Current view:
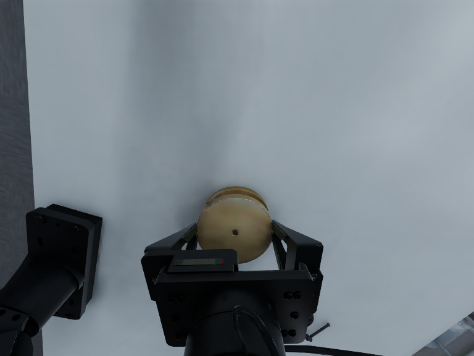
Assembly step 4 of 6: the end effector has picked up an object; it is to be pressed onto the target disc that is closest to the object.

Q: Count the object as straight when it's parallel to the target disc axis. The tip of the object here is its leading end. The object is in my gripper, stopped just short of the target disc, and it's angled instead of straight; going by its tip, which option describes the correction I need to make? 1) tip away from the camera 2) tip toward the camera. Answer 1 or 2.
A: 2
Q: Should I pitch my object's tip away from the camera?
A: No.
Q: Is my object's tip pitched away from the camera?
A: Yes.
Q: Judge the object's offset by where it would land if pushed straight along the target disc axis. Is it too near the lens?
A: Yes
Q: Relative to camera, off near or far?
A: Near
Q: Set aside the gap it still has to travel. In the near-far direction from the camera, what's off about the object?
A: It's too near the camera.
